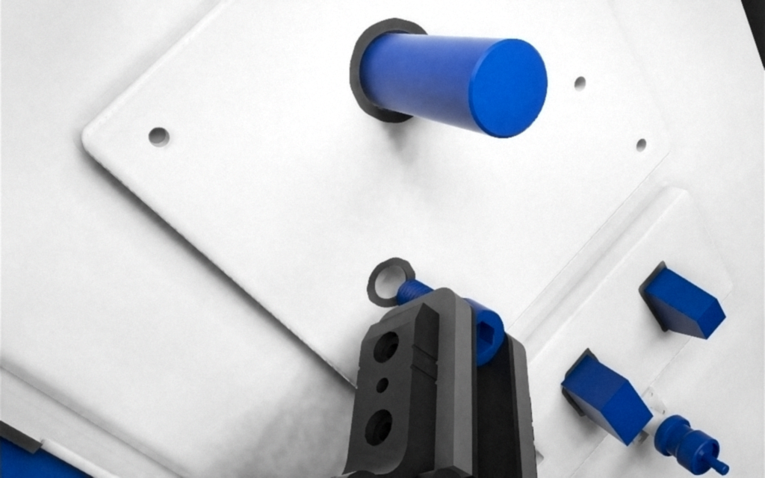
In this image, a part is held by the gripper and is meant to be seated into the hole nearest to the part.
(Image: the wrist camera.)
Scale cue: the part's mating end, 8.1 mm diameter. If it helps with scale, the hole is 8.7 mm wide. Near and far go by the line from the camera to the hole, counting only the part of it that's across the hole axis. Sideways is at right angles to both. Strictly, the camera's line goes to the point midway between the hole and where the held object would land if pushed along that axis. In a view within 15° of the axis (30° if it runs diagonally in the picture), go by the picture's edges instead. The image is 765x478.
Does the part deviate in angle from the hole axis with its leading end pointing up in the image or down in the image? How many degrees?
down, 3°

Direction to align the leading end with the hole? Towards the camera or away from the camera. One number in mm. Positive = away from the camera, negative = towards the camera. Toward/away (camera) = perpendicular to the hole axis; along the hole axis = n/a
-5.9

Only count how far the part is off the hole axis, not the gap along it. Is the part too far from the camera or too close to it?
Too far from the camera, by 5.9 mm.

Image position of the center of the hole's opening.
(391, 282)

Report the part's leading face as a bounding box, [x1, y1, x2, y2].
[395, 279, 424, 311]

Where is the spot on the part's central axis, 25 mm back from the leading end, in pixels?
(470, 333)

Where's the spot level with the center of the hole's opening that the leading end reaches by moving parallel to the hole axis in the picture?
(408, 293)
